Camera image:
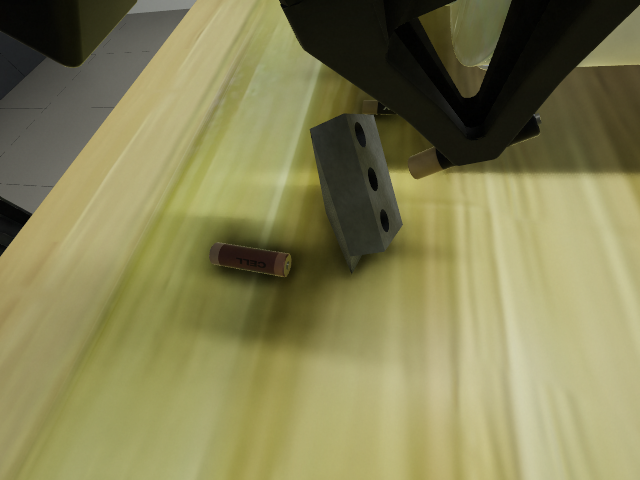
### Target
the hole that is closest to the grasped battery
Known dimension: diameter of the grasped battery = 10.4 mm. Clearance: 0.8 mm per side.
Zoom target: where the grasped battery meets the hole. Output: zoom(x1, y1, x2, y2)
zoom(300, 110, 450, 260)
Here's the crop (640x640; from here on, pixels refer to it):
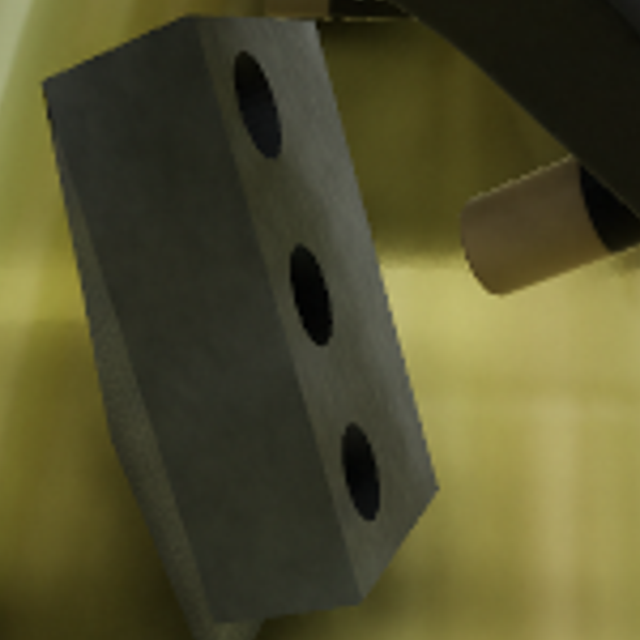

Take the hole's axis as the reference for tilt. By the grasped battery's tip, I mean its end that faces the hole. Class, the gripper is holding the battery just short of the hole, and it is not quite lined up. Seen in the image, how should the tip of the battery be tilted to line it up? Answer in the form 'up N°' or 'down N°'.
up 5°

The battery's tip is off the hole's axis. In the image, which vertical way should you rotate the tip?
Up

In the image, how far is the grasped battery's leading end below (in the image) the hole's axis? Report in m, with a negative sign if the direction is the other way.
0.000

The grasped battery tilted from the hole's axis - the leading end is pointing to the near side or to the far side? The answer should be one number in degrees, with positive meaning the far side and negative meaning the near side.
9

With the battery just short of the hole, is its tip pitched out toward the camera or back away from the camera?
Back away from the camera

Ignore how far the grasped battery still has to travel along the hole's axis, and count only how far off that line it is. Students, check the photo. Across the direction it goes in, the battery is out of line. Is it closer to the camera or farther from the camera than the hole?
Closer

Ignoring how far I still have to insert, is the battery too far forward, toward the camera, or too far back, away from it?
It's too far forward.

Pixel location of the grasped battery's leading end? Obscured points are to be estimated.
[481, 250]

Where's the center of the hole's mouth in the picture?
[311, 295]

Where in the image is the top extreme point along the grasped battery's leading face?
[465, 201]

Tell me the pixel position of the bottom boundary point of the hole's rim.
[324, 346]

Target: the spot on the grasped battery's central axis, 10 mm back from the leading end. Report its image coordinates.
[579, 211]

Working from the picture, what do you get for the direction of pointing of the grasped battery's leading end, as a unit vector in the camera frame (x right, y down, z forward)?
[-0.72, 0.20, 0.67]

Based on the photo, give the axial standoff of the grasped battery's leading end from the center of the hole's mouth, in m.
0.020

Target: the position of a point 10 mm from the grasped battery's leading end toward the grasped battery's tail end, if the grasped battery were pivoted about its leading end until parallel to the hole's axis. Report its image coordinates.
[585, 220]

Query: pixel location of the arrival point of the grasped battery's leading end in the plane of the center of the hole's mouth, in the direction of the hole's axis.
[298, 303]
